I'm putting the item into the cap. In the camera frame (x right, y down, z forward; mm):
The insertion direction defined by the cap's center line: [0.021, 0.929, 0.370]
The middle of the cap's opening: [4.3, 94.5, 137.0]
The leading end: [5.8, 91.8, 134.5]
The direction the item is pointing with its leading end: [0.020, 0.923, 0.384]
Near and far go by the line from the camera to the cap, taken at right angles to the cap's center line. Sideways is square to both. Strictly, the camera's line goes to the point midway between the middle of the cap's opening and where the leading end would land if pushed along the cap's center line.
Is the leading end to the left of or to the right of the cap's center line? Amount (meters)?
0.0016 m right
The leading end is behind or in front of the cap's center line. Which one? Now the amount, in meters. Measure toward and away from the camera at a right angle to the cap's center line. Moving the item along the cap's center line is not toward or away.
0.0013 m in front
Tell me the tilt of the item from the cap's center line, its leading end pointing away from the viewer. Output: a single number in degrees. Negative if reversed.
1
